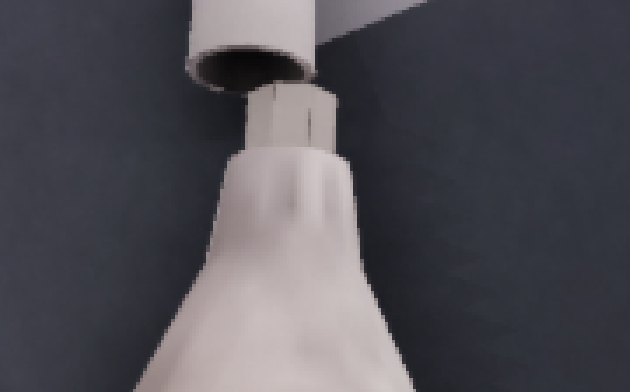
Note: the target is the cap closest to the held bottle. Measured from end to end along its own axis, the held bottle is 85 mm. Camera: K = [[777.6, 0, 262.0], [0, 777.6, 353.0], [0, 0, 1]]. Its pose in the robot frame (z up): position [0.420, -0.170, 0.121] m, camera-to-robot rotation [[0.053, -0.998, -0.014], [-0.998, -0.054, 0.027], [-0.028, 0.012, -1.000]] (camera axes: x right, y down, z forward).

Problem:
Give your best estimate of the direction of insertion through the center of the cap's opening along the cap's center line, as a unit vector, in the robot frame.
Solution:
[1.00, 0.01, -0.06]
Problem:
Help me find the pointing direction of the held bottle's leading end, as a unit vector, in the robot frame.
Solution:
[0.99, 0.00, -0.12]
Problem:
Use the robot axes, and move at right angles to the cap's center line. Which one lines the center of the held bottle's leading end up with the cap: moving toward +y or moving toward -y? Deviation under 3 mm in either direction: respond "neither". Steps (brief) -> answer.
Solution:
Move to the right ≈ -5.3 mm, along [0.01, -1.00, -0.03]
Move further from the camera ≈ -4.9 mm, along [-0.06, 0.03, -1.00]
y: -5.3 × -1.0 + -4.9 × 0.03 = 5.2 mm
Final answer: +y
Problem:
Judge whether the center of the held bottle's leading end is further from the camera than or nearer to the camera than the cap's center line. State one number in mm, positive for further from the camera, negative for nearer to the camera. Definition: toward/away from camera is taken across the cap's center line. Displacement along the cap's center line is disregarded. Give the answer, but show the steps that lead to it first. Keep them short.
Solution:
Leading end at (292,102), cap at (251,73)
Gap along the axis ≈ 1.6 mm
Pushed straight in, it lands at (292,90)
Its miss has a component of 15.4 px further from the camera
Scale that way ≈ 3.12 px/mm
Offset = 15.4 / 3.12 = 4.9 mm
Final answer: 4.9
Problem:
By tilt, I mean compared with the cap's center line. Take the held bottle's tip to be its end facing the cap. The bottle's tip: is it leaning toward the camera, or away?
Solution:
away
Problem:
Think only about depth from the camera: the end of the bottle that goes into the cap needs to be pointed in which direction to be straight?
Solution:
Toward the camera
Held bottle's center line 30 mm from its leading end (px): (280,333)
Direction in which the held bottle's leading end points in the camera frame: [0.05, -0.99, 0.10]
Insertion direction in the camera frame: [0.04, -1.00, 0.04]
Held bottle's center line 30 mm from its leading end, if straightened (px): (282,334)
